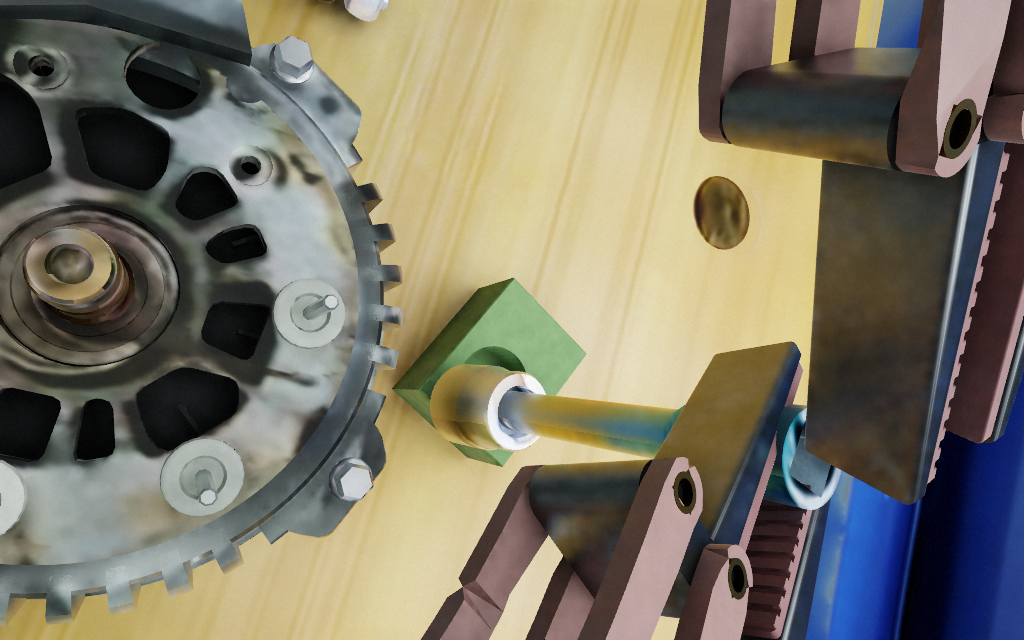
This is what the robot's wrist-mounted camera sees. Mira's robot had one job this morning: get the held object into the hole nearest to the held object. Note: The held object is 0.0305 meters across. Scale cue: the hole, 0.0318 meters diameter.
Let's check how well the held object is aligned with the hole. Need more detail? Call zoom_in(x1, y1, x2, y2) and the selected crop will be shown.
zoom_in(310, 200, 680, 570)
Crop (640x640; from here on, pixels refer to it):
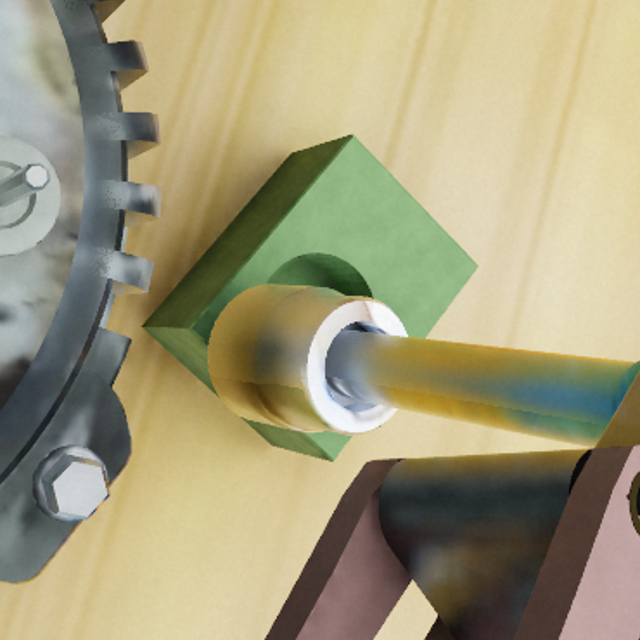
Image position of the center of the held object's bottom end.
(265, 352)
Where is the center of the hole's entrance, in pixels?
(318, 318)
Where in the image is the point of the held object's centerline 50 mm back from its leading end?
(405, 372)
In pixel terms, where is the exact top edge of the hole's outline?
(321, 252)
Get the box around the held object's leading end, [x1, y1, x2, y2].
[205, 284, 321, 421]
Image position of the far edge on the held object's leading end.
(321, 353)
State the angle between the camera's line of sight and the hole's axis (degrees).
25°
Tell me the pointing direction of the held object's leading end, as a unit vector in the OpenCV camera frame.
[-0.59, 0.03, 0.81]
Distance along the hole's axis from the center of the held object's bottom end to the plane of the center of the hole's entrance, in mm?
12.1 mm
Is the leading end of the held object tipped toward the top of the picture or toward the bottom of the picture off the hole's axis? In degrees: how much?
Up, 2°
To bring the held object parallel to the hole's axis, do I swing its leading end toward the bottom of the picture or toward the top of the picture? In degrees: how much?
Down, 2°
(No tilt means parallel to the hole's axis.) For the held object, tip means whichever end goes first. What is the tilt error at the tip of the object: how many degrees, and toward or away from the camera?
10° toward the camera
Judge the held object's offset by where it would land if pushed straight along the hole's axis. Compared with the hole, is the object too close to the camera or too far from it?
Too close
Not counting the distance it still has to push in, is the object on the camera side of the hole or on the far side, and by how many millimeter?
On the camera side, 18.1 mm.
